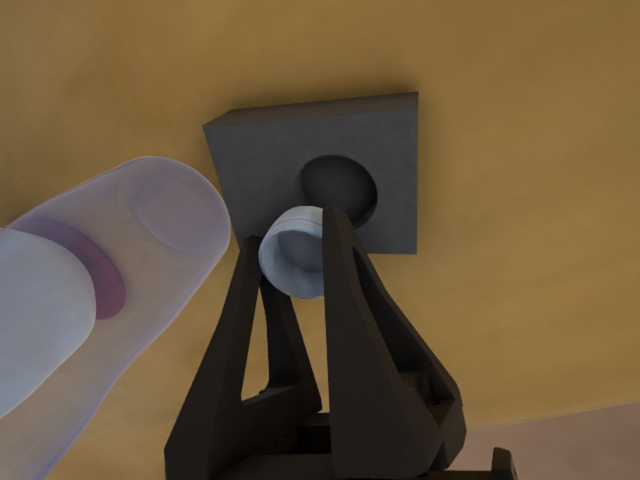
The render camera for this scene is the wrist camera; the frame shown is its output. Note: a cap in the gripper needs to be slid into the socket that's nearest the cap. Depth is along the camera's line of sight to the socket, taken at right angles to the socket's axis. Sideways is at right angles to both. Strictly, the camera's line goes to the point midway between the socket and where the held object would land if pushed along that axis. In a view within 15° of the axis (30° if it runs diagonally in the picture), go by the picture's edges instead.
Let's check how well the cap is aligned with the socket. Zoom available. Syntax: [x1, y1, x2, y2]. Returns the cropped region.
[230, 140, 430, 340]
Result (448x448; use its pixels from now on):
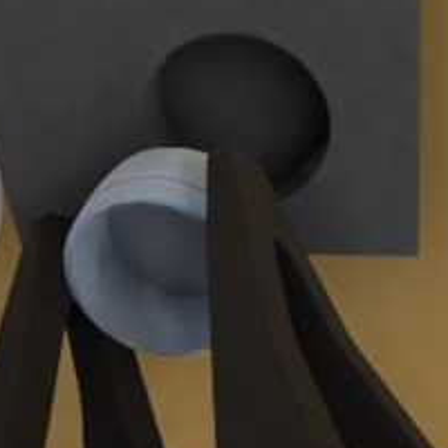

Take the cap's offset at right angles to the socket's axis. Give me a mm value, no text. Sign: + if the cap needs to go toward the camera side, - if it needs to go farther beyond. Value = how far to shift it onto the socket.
18

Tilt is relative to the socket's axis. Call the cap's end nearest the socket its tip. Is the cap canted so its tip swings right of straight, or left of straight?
Right

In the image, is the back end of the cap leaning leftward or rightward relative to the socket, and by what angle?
Leftward, 3°

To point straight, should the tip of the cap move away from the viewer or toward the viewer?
toward

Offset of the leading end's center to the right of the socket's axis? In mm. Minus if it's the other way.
-1

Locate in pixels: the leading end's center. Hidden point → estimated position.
(184, 226)

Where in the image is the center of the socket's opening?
(233, 125)

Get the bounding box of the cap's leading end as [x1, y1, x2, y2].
[102, 144, 272, 299]

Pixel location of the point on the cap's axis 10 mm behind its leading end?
(168, 254)

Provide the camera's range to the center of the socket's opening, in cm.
14.4 cm

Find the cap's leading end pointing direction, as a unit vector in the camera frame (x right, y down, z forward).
[0.26, -0.48, 0.84]

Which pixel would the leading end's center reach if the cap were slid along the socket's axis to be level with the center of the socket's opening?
(196, 201)
